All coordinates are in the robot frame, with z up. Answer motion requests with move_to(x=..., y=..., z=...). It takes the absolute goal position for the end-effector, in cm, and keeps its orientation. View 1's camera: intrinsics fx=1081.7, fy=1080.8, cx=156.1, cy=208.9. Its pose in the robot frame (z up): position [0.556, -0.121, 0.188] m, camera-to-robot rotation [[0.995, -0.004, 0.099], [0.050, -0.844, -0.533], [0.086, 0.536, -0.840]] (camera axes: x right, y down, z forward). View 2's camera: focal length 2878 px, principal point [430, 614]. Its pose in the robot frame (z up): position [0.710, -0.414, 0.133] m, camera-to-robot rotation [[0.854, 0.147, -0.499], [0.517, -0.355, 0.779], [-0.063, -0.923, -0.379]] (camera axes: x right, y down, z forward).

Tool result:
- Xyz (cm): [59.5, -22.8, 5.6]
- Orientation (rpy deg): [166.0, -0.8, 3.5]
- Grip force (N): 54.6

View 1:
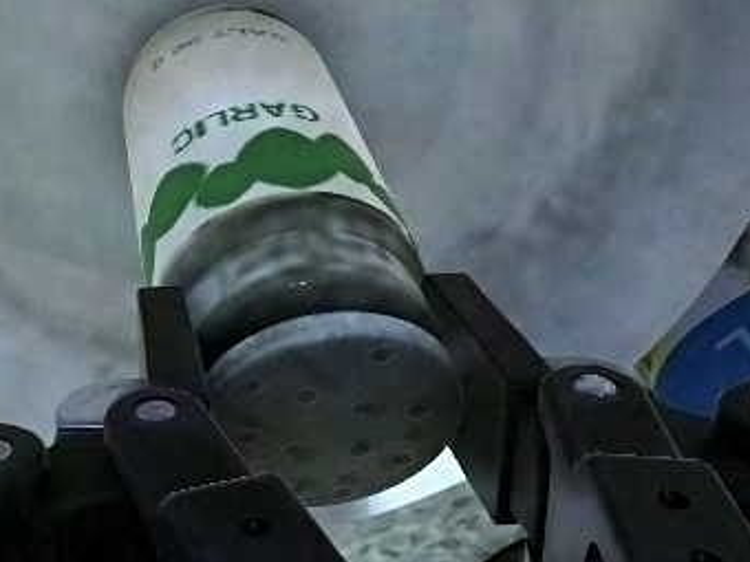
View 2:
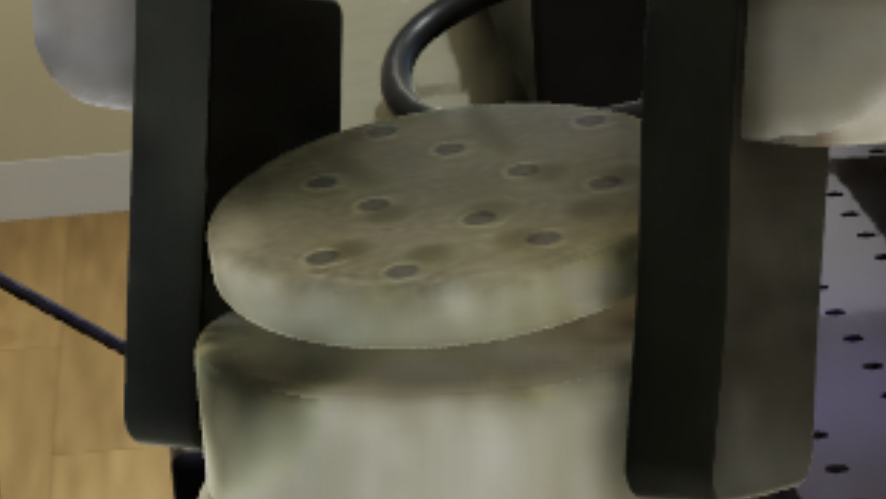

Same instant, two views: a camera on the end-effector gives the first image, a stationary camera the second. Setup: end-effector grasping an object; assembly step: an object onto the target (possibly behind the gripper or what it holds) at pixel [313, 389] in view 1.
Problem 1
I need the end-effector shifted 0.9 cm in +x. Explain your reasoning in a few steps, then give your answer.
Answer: Now at [59.5, -22.8, 5.6]
Move by [0.9, 0.0, 0.0]
x: 59.5 + 0.9 = 60.4
y: -22.8 + 0.0 = -22.8
z: 5.6 + 0.0 = 5.6
So: move_to(x=60.4, y=-22.8, z=5.6)
